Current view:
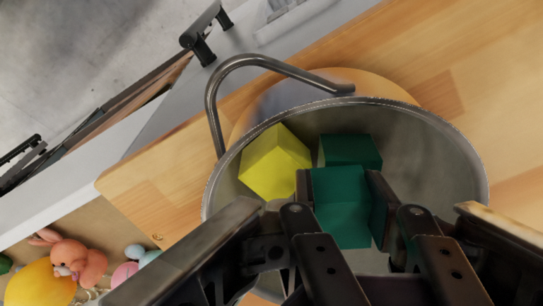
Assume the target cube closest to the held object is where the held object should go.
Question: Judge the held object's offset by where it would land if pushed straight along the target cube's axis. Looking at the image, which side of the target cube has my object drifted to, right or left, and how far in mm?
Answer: Left, 10 mm
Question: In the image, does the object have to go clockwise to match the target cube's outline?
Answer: Yes.
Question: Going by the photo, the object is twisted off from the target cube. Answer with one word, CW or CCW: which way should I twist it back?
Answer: CW
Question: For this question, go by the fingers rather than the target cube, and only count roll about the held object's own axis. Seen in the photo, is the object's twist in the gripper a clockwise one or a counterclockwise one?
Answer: It's a counterclockwise twist.
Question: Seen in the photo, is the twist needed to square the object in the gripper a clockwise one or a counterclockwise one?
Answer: It's a clockwise twist.
